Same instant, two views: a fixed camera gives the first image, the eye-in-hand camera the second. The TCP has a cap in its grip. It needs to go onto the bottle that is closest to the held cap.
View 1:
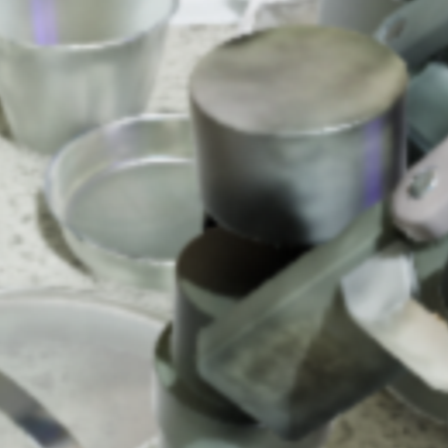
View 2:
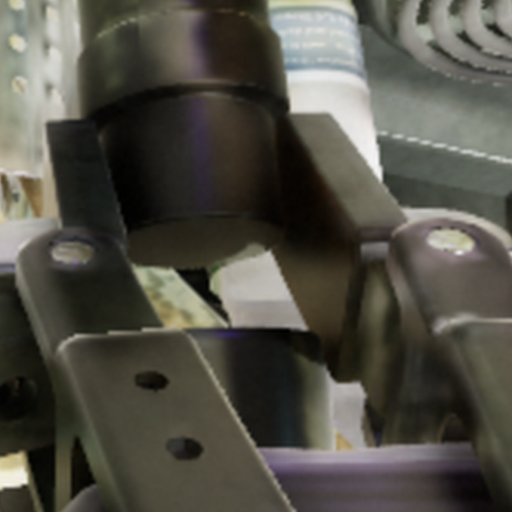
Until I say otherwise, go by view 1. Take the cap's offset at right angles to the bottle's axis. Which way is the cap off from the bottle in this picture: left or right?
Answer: right

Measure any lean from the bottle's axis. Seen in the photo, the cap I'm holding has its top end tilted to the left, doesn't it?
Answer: Yes

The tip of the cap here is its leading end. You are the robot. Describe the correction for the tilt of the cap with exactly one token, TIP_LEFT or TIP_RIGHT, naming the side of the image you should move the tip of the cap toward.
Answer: TIP_LEFT

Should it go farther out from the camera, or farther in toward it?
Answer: Farther in toward the camera, 1.5 mm.
